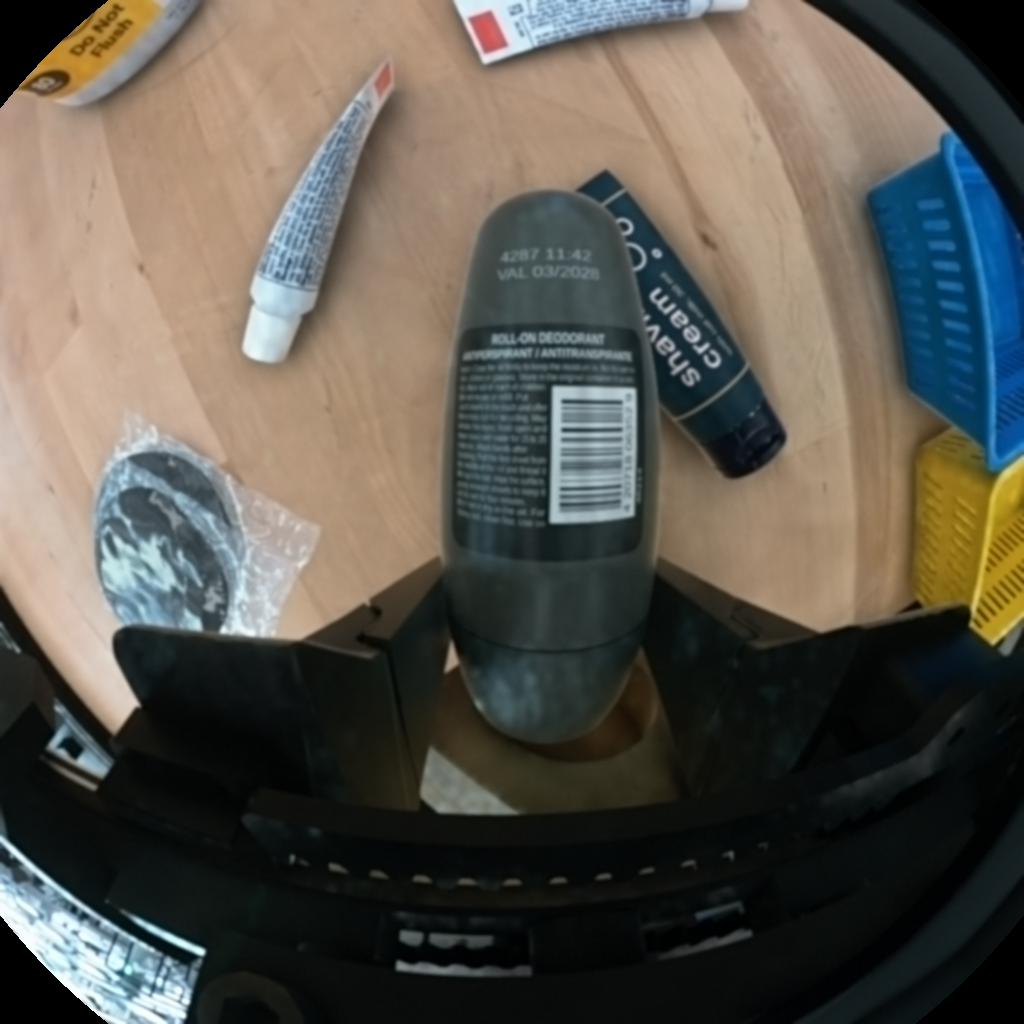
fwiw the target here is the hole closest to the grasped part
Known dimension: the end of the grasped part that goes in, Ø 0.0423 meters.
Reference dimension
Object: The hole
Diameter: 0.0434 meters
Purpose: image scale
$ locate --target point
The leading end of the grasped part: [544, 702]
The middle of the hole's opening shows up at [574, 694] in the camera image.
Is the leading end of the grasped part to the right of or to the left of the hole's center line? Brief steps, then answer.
Leading end at [544, 702], hole at [574, 694]
Gap along the axis ≈ 2.2 mm
Pushed straight in, it lands at [543, 708]
Its miss has a component of 29.7 px to the left
Scale that way ≈ 3.92 px/mm
Offset = 29.7 / 3.92 = 7.6 mm
Answer: left
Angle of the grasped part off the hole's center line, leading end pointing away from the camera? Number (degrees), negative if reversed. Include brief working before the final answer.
If it were straight, the grasped part would be seen about 42° from end-on
It's seen about 50° from end-on
Its back end leans 50 - 42 = 8° further from the camera, so its leading end points nearer to the camera
Answer: -8
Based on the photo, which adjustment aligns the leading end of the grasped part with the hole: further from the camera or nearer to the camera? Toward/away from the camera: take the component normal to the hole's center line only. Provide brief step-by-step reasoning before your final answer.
Leading end at [544, 702], hole at [574, 694]
Gap along the axis ≈ 2.2 mm
Pushed straight in, it lands at [543, 708]
Its miss has a component of 14.8 px nearer to the camera
Scale that way ≈ 2.84 px/mm
Offset = 14.8 / 2.84 = 5.2 mm
Answer: further
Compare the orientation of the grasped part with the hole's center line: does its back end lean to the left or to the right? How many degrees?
0 degrees
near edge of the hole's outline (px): [571, 762]
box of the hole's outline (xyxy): [490, 641, 657, 762]
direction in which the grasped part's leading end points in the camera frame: [0.01, 0.96, 0.28]
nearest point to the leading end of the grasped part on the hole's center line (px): [575, 689]
